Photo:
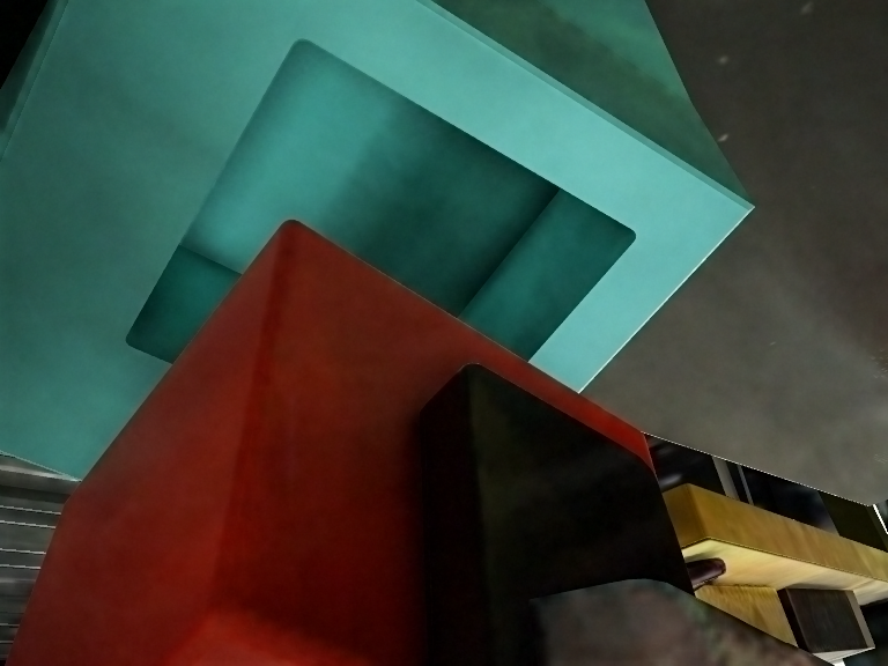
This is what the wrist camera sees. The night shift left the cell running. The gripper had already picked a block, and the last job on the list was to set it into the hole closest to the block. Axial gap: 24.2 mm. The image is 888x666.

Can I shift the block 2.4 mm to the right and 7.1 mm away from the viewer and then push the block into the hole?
No. That move goes the wrong way. Twist the block 4.9° anticlockwise, as seen from its rear end. Move the block 2.4 mm to the right and 7.1 mm toward the viewer. Then guide it straight in.
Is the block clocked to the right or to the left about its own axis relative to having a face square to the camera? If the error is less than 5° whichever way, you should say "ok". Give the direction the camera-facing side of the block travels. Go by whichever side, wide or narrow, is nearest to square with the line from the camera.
right
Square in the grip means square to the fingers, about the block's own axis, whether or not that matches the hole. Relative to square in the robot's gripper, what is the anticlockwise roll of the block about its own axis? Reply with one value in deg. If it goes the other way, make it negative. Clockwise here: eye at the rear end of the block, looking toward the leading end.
-0.2
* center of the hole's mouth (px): (375, 290)
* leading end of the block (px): (351, 466)
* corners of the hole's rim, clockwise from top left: (298, 34), (640, 234), (430, 472), (122, 343)
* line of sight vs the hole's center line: 34.8°
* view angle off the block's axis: 44.8°
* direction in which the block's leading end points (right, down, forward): [-0.04, -0.60, 0.80]
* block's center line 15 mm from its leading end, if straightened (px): (347, 575)
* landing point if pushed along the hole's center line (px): (355, 334)
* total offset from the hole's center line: 7.5 mm
